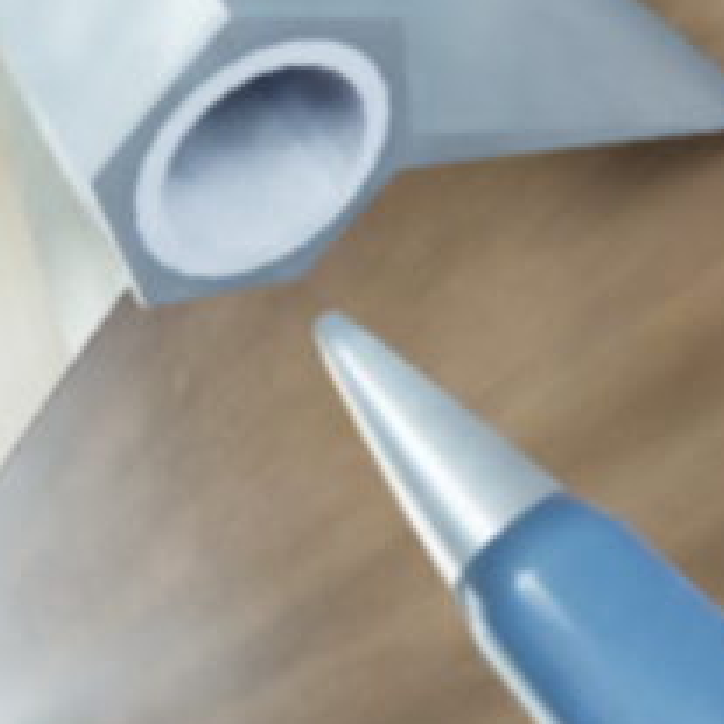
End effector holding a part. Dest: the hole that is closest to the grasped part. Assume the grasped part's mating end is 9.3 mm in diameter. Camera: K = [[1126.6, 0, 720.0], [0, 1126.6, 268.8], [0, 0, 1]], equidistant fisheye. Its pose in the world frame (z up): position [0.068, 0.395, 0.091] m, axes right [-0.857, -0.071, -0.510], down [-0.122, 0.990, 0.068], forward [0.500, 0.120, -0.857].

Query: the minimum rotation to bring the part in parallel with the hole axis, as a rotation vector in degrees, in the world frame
[3, 4, 3]
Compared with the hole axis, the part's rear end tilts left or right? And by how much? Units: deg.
right, 1 degree
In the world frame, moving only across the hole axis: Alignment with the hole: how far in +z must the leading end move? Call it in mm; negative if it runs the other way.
-1
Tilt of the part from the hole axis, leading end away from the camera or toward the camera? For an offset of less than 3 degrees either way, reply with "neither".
toward
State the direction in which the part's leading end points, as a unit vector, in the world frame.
[0.80, -0.59, 0.09]
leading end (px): [321, 316]
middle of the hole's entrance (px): [266, 164]
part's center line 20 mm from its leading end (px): [584, 623]
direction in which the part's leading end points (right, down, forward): [-0.69, -0.68, 0.26]
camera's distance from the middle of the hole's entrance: 6.2 cm
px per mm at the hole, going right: 18.3
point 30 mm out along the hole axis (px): [623, 591]
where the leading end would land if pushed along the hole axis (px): [234, 200]
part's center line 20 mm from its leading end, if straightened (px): [572, 623]
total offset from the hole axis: 3 mm
